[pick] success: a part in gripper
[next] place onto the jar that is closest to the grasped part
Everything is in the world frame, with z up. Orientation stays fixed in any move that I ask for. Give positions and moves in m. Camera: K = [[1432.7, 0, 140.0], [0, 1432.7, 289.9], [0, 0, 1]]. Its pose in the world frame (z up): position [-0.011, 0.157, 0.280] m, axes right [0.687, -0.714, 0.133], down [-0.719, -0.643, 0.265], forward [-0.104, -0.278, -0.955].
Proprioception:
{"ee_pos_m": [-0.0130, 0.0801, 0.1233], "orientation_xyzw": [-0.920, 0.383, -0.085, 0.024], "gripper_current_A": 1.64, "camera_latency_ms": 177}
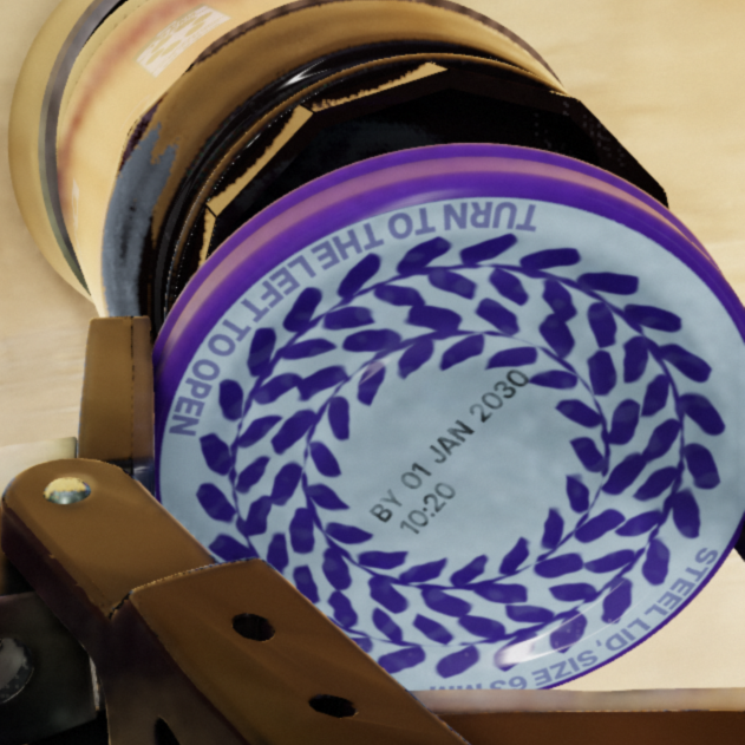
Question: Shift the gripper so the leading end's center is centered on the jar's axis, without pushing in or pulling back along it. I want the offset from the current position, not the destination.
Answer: [0.0077, 0.0033, 0.0000]
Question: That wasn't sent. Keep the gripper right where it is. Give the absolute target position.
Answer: [-0.0130, 0.0801, 0.1233]
